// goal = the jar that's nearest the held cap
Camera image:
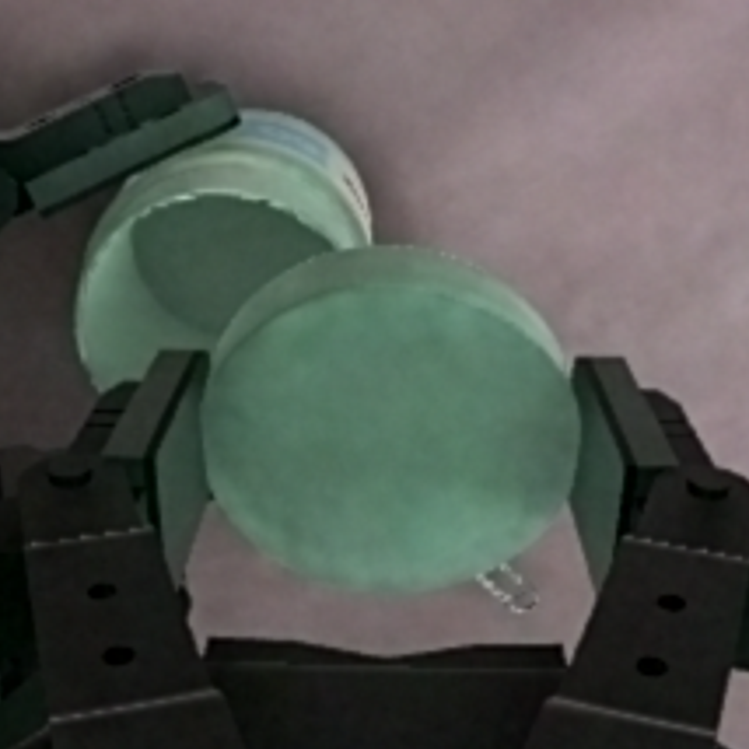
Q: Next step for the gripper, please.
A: Swing the held cap's back end 3 degrees right and 6 degrees towards the camera, pivoting on its leading end. Shift the held cap 27 mm left and 7 mm towards the camera. Then slide it straight on.
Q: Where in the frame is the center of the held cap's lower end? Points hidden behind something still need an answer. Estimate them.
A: (388, 404)
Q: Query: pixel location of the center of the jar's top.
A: (216, 328)
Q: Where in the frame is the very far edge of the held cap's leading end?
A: (374, 540)
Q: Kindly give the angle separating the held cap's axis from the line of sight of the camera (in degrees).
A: 34 degrees
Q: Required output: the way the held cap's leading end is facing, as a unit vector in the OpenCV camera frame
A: [0.05, -0.50, 0.86]
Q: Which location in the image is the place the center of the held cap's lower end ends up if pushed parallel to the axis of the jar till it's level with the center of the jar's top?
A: (386, 381)
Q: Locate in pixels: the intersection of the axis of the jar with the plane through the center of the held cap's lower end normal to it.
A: (211, 349)
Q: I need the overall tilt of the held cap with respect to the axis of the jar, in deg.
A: 7 degrees
